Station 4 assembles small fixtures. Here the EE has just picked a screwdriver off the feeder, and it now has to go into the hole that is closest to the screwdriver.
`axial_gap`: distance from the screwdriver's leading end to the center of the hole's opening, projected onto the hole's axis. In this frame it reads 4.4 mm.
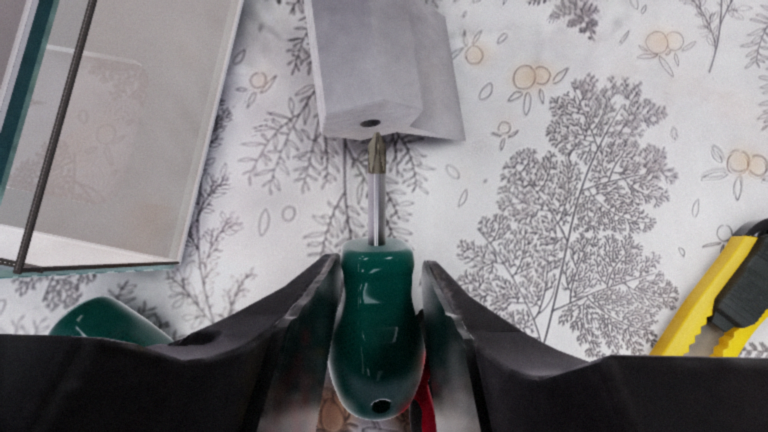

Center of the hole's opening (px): [370, 123]
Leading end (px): [377, 132]
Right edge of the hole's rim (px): [380, 121]
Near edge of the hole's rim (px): [369, 119]
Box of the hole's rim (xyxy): [359, 119, 380, 127]
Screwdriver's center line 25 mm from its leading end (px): [376, 207]
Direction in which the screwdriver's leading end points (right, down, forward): [0.01, -0.98, -0.18]
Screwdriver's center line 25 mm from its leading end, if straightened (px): [387, 207]
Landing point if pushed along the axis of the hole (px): [375, 119]

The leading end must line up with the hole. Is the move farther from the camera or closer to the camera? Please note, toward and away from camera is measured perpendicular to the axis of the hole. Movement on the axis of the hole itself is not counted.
Farther

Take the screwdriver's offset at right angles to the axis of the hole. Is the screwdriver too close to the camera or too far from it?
Too close

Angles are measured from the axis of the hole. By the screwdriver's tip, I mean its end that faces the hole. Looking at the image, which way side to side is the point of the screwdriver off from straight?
Right

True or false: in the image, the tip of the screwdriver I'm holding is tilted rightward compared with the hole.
True

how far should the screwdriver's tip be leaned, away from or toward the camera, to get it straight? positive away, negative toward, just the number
+16.3°

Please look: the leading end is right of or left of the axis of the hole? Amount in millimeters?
1.8 mm right

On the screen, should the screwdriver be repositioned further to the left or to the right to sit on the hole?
It should be repositioned further to the left.
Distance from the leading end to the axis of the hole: 3.7 mm
